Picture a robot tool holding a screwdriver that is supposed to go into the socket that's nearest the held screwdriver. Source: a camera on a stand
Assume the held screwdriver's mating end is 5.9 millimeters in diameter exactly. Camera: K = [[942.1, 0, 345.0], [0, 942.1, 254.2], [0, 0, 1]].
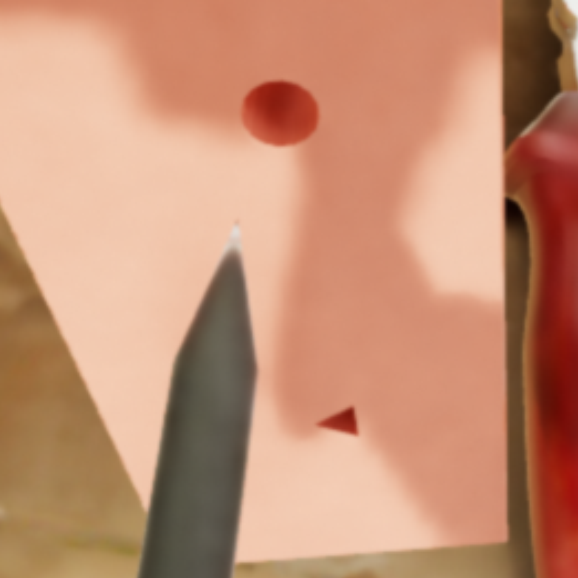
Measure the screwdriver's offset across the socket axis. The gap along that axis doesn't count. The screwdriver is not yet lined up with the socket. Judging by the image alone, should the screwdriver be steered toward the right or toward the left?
Toward the right

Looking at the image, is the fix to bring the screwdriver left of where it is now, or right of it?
The fix is to bring it right.

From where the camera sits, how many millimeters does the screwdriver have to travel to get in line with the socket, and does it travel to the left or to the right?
3 mm, to the right

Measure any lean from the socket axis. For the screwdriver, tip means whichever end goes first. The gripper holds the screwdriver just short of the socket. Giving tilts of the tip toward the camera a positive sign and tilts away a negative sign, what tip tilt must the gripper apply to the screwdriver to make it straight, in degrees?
-21°

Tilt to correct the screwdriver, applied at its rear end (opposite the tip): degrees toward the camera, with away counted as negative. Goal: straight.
21°

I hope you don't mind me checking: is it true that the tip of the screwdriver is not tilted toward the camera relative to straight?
No

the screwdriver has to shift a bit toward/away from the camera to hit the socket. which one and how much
away, 1 mm

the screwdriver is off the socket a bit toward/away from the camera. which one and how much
toward, 1 mm

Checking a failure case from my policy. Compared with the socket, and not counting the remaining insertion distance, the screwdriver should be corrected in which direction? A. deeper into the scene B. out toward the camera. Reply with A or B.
A

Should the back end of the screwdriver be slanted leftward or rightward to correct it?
It should be slanted rightward.

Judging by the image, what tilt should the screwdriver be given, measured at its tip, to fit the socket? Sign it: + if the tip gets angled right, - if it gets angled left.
-2°
